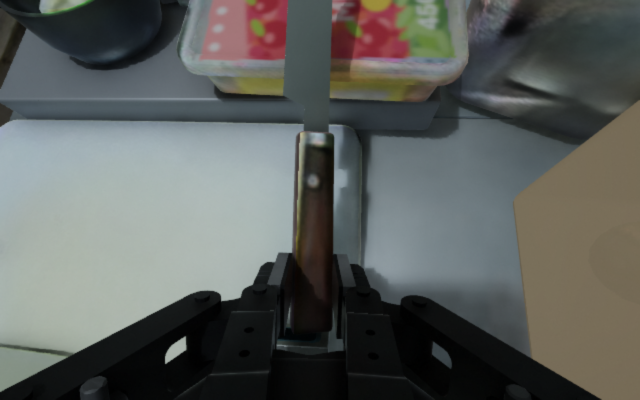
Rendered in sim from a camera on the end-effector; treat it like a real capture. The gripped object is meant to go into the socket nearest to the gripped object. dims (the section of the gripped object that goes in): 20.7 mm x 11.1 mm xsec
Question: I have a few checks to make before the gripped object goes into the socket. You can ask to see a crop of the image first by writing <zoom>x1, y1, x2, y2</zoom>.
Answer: <zoom>220, 190, 390, 360</zoom>
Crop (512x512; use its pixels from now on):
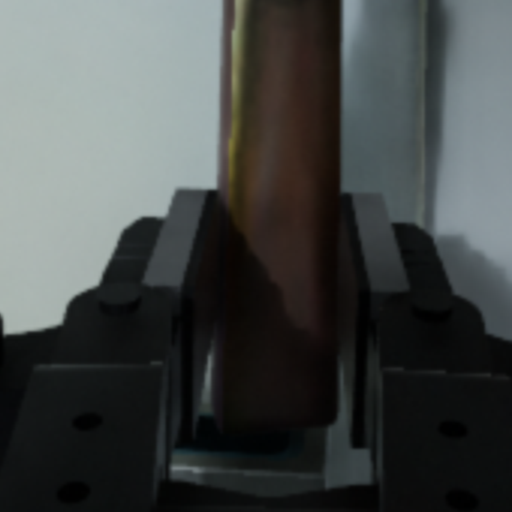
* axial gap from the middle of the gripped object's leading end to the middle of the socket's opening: 2 mm
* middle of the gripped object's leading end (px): (274, 421)
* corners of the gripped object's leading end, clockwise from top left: (210, 412), (323, 402), (340, 431), (219, 443)
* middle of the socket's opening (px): (225, 434)
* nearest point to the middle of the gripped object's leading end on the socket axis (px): (225, 421)
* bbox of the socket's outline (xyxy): [154, 414, 292, 455]
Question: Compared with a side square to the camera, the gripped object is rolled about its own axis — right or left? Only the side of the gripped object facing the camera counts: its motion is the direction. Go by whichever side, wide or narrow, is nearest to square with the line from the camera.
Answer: right
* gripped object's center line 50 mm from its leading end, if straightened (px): (280, 124)
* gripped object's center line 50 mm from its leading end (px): (280, 125)
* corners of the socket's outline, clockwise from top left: (169, 414), (292, 420), (286, 455), (154, 448)
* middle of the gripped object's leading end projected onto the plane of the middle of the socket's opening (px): (274, 433)
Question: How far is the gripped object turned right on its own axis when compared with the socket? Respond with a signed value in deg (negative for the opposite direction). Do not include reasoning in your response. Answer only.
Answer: 18
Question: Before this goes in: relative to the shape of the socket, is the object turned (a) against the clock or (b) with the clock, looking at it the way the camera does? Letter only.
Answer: a
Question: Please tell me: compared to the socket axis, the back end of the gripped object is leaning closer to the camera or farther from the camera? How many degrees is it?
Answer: closer, 1 deg
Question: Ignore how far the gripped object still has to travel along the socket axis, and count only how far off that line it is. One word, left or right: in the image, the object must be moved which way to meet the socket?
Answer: left
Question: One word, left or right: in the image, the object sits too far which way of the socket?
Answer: right
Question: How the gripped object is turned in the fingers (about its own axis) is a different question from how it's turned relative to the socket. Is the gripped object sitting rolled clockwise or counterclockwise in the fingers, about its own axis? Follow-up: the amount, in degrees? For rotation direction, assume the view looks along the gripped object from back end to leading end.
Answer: counterclockwise, 13 deg
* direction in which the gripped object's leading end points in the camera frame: [-0.02, 1.00, 0.09]
